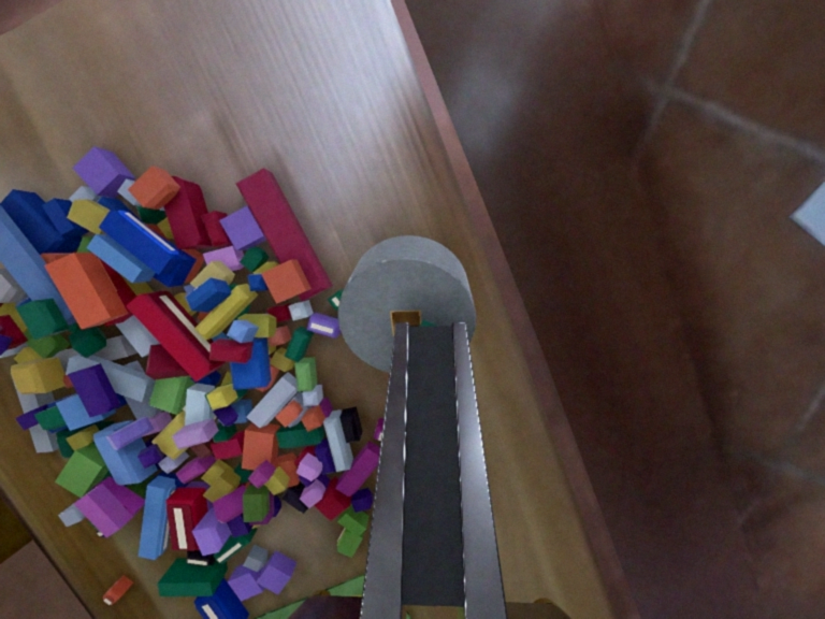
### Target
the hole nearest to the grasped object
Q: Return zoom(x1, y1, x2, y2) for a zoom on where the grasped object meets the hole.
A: zoom(400, 260, 510, 370)
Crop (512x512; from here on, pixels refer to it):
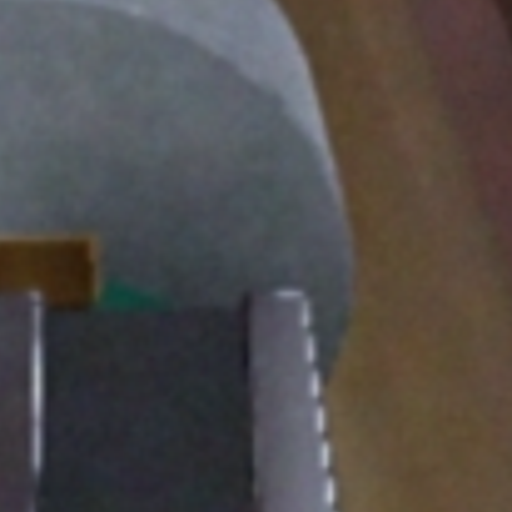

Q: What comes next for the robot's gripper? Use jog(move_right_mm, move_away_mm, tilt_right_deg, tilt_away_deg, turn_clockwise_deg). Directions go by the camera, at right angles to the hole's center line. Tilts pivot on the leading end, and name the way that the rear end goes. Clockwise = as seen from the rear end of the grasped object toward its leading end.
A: jog(-8.6, -1.5, -1, 0, -28)

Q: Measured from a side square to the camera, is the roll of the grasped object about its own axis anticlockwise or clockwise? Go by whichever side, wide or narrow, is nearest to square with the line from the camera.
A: clockwise

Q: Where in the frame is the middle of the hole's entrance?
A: x=31, y=296

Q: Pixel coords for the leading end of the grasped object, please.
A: x=130, y=331

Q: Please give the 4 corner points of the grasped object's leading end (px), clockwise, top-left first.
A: x=107, y=278, x=193, y=312, x=152, y=382, x=68, y=350

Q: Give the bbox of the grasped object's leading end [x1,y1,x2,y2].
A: [68, 278, 193, 382]

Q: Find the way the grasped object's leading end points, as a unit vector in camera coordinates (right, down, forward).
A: [0.03, -0.50, 0.87]

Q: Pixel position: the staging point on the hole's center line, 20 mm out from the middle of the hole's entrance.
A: x=15, y=443

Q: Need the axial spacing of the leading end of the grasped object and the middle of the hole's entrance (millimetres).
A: 2.3 mm

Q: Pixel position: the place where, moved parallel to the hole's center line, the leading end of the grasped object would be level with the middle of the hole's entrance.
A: x=130, y=316
